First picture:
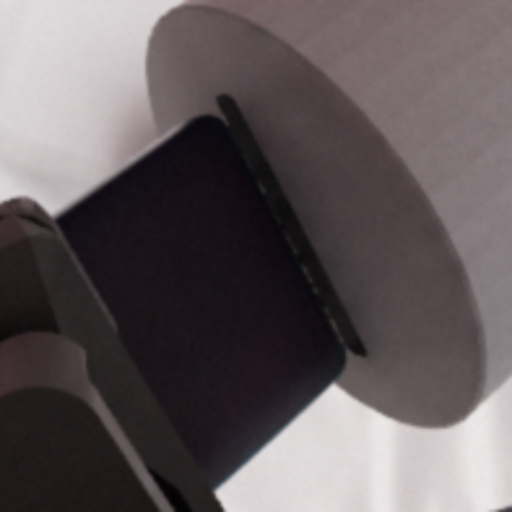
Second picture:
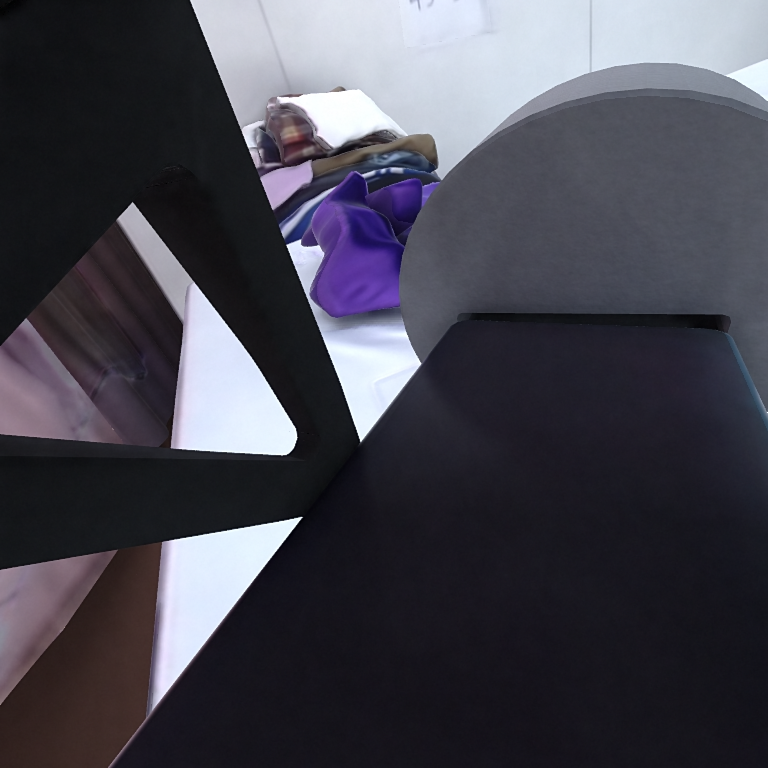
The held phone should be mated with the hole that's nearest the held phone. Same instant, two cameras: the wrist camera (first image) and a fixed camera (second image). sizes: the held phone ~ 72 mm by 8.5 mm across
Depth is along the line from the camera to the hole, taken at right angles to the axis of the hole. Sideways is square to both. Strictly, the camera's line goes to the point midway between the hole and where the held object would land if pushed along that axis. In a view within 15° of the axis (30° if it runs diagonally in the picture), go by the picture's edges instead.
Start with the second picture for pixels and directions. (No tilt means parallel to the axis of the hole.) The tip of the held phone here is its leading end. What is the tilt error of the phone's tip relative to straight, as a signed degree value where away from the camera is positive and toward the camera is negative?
+8°

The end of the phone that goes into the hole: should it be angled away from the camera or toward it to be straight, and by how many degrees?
Toward the camera, 8°

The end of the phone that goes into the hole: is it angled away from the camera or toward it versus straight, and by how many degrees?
Away from the camera, 8°
